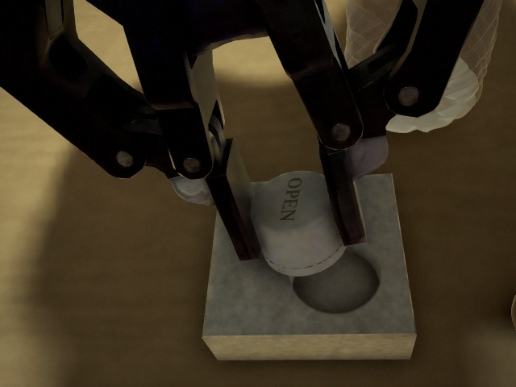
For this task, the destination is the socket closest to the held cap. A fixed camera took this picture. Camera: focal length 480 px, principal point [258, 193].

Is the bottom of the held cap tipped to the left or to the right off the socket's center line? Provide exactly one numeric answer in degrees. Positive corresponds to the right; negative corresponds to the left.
7
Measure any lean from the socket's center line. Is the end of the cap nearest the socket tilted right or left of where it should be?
right
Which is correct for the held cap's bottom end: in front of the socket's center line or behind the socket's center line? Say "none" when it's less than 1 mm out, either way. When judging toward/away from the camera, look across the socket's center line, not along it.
behind
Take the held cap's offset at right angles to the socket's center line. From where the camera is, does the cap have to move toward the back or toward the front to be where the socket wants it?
front
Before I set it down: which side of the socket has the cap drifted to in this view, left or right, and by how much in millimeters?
Left, 9 millimeters
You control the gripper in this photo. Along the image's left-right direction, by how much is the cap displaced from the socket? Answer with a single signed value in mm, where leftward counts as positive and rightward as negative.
+9 mm
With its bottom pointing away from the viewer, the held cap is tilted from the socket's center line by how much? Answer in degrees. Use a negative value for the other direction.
-12
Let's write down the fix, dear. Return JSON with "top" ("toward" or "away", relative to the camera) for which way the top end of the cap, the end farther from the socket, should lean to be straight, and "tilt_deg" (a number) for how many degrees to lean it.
{"top": "toward", "tilt_deg": 12}
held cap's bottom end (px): [305, 241]
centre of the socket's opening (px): [334, 270]
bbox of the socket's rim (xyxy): [289, 231, 381, 313]
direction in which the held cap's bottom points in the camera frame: [0.28, 0.72, 0.63]
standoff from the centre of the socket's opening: 0.4 cm
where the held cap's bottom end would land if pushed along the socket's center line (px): [306, 247]
